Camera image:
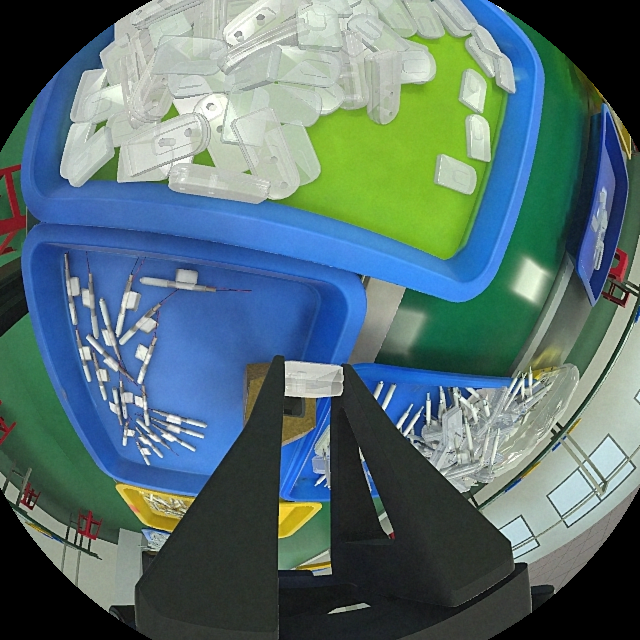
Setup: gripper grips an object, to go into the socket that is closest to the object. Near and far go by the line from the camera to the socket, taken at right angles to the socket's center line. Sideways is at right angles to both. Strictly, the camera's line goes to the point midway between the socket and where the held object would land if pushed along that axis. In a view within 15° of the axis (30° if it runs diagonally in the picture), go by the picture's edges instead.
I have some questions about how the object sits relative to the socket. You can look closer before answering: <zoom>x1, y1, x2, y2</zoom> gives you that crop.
<zoom>210, 260, 390, 440</zoom>
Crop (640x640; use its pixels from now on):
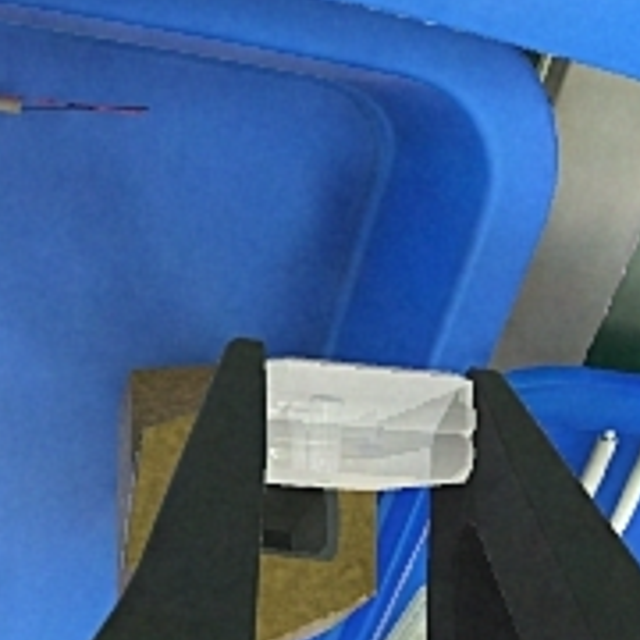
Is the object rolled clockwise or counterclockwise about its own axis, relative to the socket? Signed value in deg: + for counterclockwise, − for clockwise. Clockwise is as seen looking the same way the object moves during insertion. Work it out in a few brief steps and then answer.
Across its leading end, its midline runs from (296, 485) to (301, 416)
Matched to the socket, that would run from (295, 485) to (302, 416)
So it's rolled about 2° counterclockwise
Final answer: +2
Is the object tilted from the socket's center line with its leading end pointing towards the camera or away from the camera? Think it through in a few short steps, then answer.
Leading end at (298, 450)
30 mm back along its center line: (335, 434)
If it were straight, that would be at (358, 351)
The difference has a component of 75.4 px towards the camera
At about 7.61 px/mm, that's 75.4 / 7.61 = 9.9 mm
Its rear end leans asin(9.9 / 30) = 19° that way, so its leading end points away from the camera
Final answer: away
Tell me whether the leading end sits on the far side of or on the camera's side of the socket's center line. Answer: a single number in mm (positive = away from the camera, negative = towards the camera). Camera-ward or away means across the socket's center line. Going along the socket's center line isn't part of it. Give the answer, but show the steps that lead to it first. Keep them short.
Leading end at (298, 450), socket at (257, 511)
Gap along the axis ≈ 22.1 mm
Pushed straight in, it lands at (268, 500)
Its miss has a component of 14.9 px away from the camera
Scale that way ≈ 5.58 px/mm
Offset = 14.9 / 5.58 = 2.7 mm
Final answer: +2.7
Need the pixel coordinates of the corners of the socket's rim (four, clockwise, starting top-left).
(189, 467), (328, 486), (326, 554), (182, 537)
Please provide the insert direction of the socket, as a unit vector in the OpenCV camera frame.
[-0.31, 0.60, 0.74]
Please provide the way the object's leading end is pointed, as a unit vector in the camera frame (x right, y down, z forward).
[-0.24, 0.32, 0.92]
